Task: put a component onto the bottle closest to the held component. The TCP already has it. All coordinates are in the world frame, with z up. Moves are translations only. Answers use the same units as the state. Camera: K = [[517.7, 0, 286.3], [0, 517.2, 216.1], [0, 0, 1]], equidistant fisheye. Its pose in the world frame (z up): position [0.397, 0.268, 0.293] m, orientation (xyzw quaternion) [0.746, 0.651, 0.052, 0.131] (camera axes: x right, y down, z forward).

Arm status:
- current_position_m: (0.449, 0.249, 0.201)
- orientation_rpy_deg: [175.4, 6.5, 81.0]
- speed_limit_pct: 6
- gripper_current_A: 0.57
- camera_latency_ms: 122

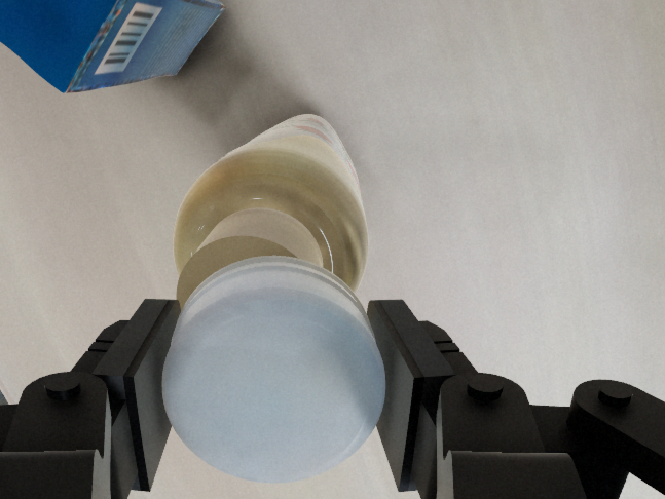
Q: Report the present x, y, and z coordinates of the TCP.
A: (0.449, 0.249, 0.201)

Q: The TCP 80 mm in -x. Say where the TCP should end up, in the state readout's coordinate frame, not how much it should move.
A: (0.369, 0.249, 0.201)

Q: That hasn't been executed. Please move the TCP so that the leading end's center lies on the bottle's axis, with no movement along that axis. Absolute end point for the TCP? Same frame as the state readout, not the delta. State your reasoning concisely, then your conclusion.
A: Now at (0.449, 0.249, 0.201)
Move by (-0.003, -0.008, 0.000)
x: 0.449 - 0.003 = 0.446
y: 0.249 - 0.008 = 0.241
z: 0.201 + 0.000 = 0.201
Answer: (0.446, 0.241, 0.201)
